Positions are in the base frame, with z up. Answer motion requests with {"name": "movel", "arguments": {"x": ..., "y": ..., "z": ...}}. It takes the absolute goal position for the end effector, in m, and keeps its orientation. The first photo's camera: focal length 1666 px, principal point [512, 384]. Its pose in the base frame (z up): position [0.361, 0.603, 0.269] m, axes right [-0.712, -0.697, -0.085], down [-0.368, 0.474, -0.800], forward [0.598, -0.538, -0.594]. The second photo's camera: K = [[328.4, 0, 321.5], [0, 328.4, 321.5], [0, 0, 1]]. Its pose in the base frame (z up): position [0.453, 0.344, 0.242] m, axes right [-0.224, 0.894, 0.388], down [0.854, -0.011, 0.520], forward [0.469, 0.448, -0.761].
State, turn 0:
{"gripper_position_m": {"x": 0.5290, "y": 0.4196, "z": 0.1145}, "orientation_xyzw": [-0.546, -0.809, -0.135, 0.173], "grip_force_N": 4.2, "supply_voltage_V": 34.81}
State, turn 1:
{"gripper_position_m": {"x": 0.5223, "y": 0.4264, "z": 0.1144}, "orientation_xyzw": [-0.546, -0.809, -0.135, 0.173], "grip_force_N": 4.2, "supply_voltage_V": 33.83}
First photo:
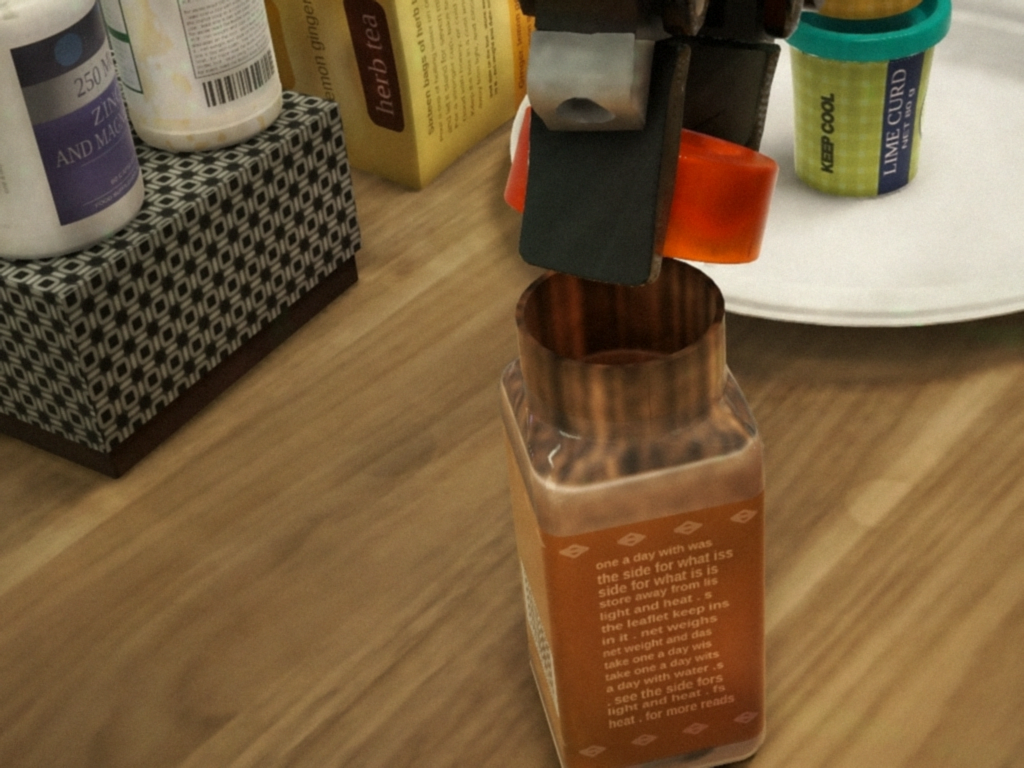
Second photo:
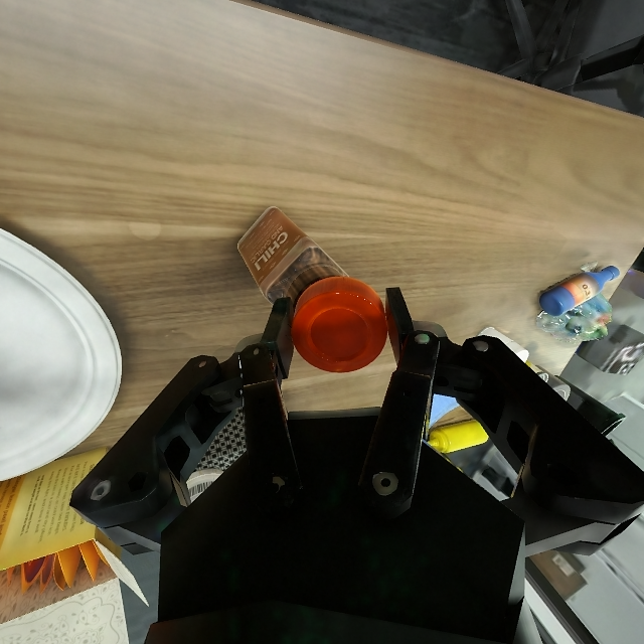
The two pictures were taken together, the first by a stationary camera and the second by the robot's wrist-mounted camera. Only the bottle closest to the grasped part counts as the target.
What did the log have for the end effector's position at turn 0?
{"x": 0.5290, "y": 0.4196, "z": 0.1145}
